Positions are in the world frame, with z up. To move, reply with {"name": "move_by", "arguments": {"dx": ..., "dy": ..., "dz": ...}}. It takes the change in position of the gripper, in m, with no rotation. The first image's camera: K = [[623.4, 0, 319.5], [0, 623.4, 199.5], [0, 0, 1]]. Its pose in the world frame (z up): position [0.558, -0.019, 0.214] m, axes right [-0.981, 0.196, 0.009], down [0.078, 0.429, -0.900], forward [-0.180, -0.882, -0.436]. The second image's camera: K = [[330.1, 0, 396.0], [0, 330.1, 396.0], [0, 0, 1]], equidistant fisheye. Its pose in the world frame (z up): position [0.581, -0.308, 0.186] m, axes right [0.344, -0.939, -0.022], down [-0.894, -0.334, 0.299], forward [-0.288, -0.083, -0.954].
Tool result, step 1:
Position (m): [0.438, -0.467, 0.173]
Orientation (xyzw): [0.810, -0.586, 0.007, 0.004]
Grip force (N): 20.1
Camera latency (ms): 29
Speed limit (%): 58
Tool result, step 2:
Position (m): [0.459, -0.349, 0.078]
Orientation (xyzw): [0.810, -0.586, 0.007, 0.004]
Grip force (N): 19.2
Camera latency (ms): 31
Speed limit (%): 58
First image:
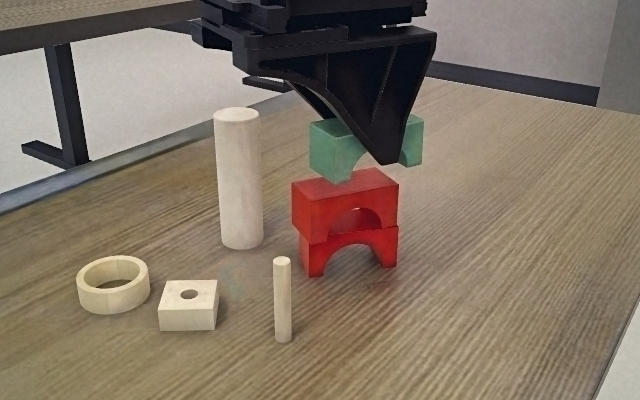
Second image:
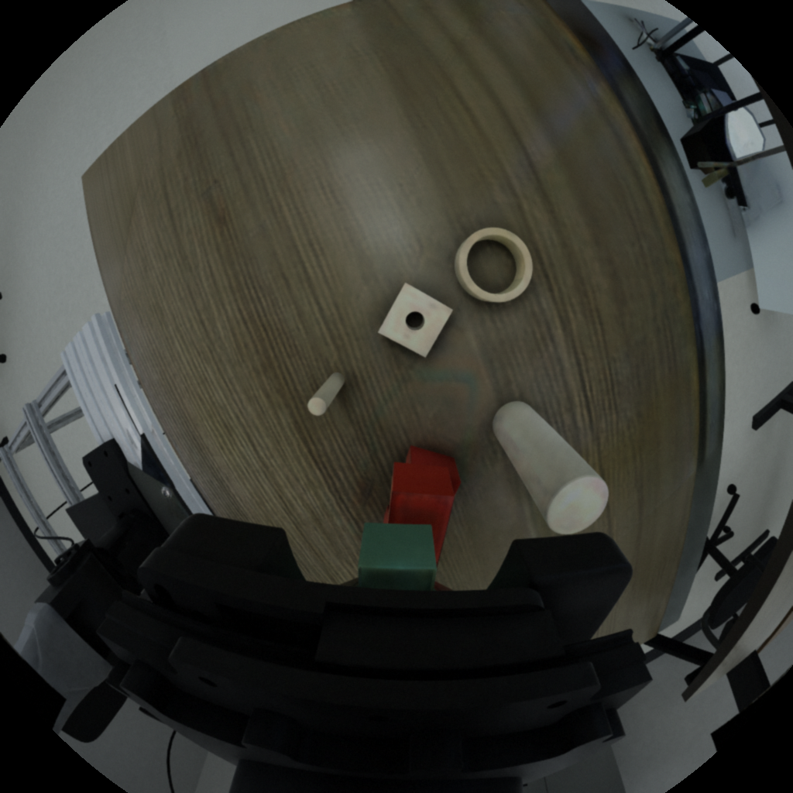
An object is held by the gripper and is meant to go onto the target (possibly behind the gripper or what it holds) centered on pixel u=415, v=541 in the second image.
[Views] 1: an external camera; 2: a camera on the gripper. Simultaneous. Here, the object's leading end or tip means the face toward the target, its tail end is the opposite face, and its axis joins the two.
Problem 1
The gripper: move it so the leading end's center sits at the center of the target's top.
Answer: {"name": "move_by", "arguments": {"dx": 0.011, "dy": -0.006, "dz": -0.013}}
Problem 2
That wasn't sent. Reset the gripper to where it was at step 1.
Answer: {"name": "move_by", "arguments": {"dx": -0.021, "dy": -0.118, "dz": 0.095}}
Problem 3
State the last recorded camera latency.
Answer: 31 ms
